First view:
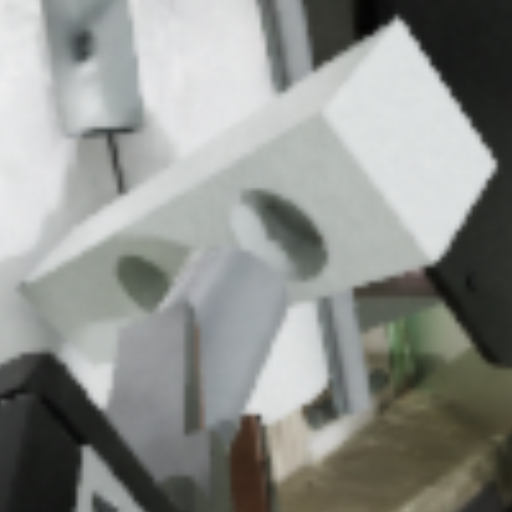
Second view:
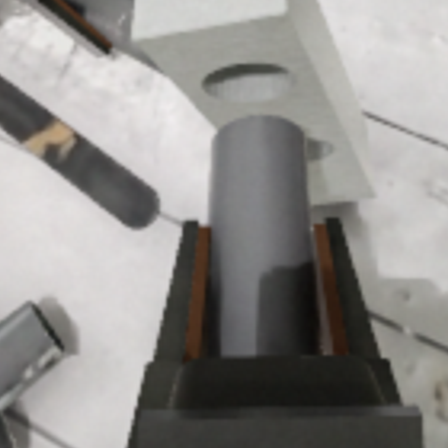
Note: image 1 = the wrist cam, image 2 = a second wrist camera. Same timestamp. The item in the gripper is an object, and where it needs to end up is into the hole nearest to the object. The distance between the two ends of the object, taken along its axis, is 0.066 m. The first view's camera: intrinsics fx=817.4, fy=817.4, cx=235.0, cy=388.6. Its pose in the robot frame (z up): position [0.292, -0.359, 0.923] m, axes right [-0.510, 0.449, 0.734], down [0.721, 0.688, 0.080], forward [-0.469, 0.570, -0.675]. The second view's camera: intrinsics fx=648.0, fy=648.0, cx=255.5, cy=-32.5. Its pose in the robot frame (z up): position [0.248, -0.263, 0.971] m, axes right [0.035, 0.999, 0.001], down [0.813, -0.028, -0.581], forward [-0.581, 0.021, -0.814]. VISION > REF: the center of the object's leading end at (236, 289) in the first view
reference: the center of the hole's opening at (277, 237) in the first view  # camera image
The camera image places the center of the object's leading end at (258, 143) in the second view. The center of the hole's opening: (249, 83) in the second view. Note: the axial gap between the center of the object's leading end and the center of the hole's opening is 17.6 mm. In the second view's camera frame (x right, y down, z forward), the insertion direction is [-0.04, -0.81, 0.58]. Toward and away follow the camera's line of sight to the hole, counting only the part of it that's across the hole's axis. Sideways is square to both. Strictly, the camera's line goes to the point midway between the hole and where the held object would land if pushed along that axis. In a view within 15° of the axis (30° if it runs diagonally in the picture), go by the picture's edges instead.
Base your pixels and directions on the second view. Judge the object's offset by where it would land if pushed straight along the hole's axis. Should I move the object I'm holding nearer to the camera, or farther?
I should move it nearer.
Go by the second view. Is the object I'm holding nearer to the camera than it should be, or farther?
It's farther than it should be.
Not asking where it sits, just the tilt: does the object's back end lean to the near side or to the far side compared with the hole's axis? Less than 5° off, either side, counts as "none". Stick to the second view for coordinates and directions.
Near side
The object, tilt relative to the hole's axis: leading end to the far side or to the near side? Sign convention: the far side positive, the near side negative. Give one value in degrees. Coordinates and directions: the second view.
15
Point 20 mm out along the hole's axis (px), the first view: (237, 289)
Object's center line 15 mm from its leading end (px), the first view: (216, 329)
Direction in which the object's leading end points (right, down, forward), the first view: [0.30, -0.71, 0.64]
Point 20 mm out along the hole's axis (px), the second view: (251, 146)
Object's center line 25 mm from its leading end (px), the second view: (261, 221)
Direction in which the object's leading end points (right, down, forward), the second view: [-0.02, -0.63, 0.78]
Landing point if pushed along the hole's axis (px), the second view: (256, 88)
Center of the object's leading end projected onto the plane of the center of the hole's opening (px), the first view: (270, 244)
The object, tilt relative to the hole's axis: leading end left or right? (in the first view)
Left
